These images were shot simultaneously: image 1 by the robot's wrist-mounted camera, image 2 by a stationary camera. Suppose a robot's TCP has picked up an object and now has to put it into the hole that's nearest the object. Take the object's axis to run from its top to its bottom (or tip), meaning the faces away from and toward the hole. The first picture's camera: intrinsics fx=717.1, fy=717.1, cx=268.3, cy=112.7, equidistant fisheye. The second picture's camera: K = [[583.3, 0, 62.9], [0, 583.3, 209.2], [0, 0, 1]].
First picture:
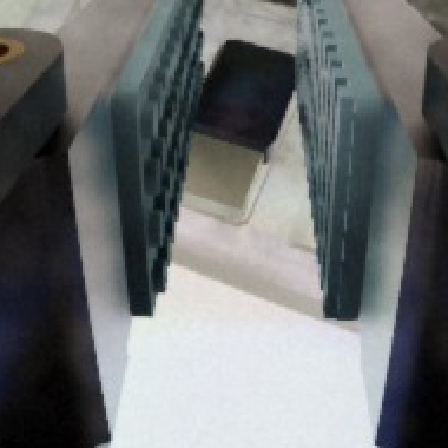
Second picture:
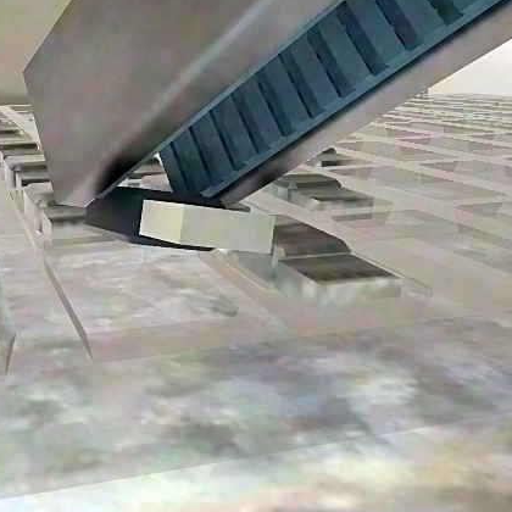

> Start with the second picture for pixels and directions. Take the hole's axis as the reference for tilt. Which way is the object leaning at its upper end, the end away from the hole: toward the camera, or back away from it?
Back away from it

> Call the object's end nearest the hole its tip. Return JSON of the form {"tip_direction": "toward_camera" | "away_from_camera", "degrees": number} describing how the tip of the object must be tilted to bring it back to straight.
{"tip_direction": "away_from_camera", "degrees": 14.2}

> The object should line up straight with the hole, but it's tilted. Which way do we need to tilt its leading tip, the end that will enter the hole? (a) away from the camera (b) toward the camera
a

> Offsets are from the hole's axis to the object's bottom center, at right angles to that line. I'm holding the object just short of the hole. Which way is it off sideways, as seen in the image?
Right.

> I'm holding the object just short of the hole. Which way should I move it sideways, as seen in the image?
Left.

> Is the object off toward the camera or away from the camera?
toward the camera

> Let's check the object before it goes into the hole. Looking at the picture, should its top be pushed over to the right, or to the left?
Left

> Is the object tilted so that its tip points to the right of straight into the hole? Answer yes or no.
no
